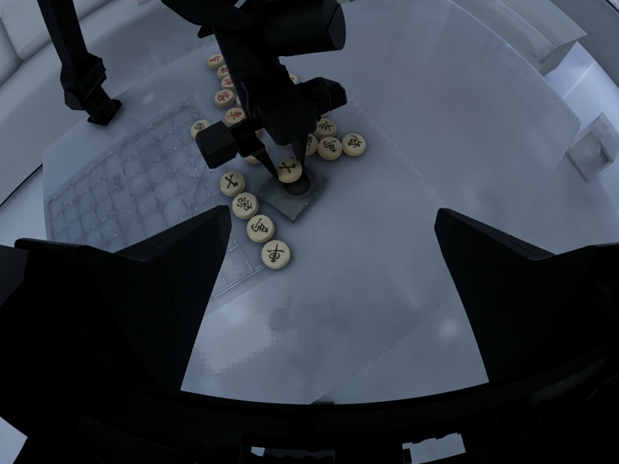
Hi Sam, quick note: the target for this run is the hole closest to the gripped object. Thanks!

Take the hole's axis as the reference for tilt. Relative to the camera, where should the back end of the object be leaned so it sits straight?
Toward the camera
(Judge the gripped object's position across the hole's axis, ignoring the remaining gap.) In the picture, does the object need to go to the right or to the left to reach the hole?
It needs to go to the right.
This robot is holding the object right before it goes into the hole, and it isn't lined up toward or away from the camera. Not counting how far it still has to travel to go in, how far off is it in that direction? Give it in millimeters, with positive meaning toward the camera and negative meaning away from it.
-13 mm
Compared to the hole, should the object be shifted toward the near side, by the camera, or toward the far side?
Toward the near side, 13 mm.
